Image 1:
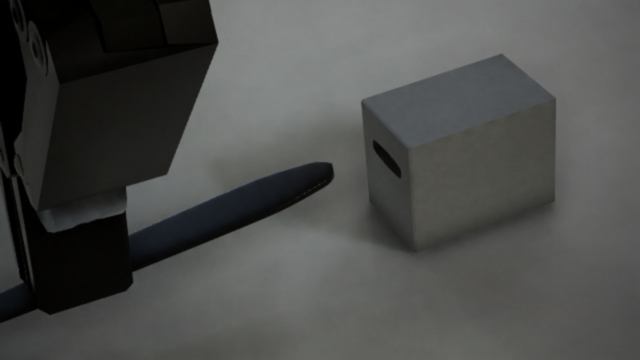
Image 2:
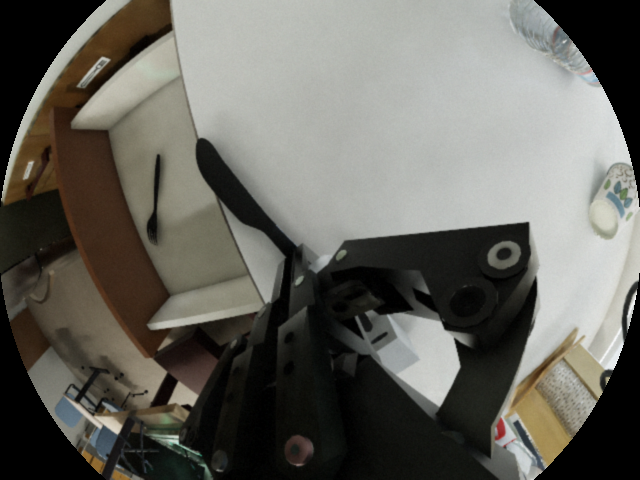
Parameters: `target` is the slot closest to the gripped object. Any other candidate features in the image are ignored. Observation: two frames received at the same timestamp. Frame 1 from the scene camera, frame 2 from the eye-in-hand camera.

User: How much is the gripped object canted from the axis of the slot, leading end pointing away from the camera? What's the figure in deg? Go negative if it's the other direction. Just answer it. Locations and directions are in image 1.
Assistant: -2.3
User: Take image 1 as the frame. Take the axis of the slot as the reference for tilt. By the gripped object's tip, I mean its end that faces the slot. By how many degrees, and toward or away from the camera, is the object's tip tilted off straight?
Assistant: 2.3 degrees, toward the camera.
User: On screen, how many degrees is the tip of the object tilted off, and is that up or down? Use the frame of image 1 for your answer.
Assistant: 4.1°, up
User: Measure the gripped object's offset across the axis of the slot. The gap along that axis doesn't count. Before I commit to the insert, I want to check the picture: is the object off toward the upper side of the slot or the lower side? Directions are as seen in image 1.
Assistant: It's off toward the upper side in the picture.
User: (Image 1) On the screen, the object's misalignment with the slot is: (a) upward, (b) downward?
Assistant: (a) upward
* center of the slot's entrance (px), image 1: (386, 158)
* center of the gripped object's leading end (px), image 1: (332, 168)
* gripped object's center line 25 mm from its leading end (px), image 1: (235, 209)
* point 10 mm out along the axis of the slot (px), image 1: (348, 172)
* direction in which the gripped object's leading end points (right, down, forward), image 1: [0.89, -0.38, 0.26]
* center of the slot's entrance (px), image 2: (379, 338)
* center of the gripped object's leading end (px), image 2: (370, 330)
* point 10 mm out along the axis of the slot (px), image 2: (371, 331)
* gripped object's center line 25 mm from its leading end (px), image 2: (347, 308)
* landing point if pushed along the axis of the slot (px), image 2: (380, 339)
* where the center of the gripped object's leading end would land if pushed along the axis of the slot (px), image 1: (385, 150)
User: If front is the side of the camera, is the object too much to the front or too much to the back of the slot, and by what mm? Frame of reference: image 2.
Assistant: Too much to the front, 2.2 mm.
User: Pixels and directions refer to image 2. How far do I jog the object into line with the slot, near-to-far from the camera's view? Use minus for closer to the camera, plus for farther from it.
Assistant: +2.2 mm
